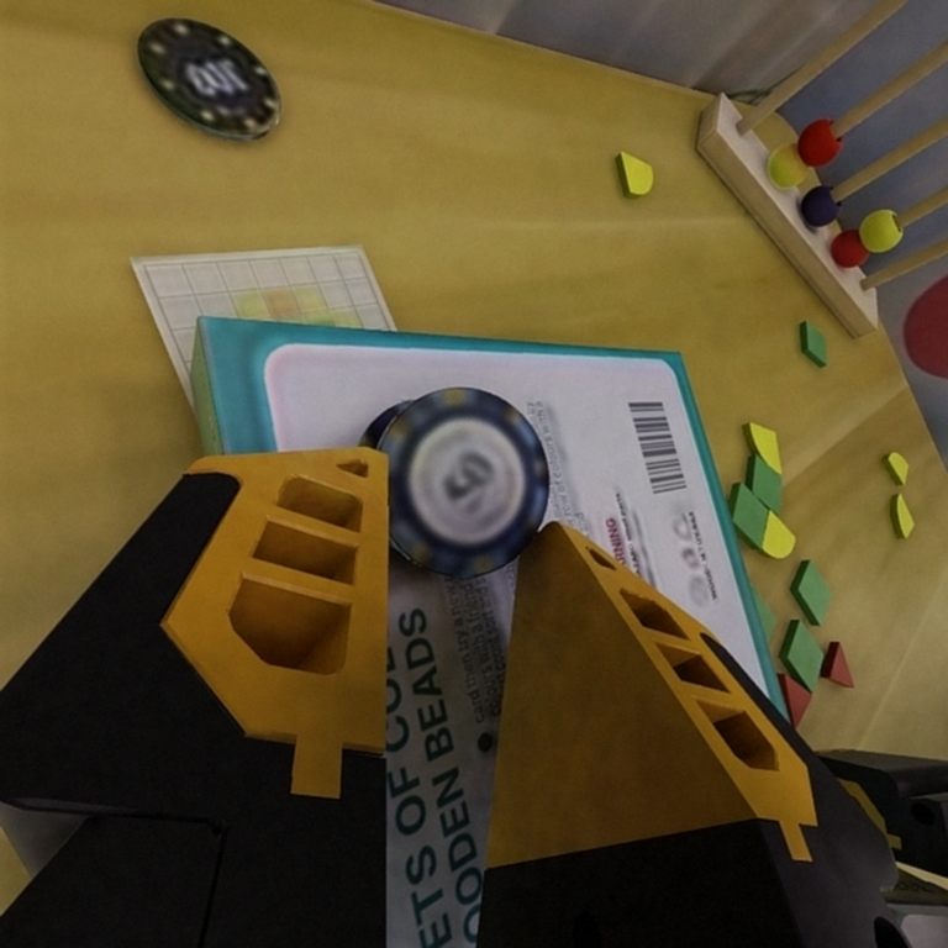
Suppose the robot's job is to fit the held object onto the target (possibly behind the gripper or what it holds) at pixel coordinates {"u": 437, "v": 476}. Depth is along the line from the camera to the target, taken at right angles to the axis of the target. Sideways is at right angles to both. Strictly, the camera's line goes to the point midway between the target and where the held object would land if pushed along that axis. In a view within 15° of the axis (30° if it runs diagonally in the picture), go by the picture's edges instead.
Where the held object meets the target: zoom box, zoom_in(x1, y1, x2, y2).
zoom_in(250, 320, 630, 700)
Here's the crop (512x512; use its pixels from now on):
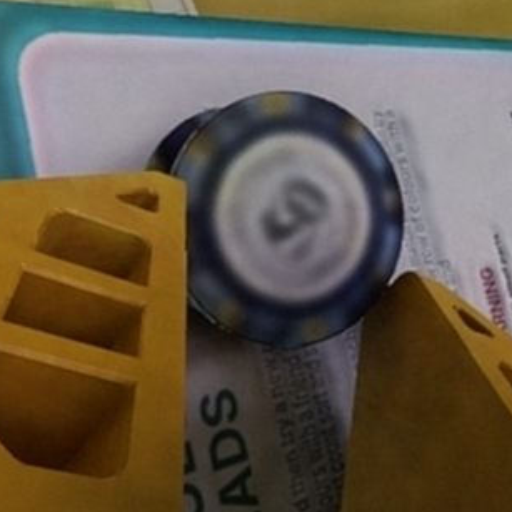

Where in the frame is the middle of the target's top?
(251,210)

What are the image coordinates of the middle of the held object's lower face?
(287,218)

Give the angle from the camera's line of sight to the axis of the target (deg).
31

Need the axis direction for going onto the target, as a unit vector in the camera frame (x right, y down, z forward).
[-0.52, 0.23, 0.82]

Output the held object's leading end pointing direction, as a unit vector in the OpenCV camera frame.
[-0.39, 0.05, 0.92]

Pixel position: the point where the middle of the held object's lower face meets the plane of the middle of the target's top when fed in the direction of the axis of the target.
(245,236)

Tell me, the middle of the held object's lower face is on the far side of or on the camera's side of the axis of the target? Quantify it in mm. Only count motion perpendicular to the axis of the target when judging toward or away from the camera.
3 mm to the camera's side

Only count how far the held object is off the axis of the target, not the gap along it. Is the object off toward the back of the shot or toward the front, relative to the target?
Toward the front

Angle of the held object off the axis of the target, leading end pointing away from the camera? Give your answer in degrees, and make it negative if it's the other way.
12

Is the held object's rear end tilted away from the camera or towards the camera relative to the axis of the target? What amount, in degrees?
12 degrees towards

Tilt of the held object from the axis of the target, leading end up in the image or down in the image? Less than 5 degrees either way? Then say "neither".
Up
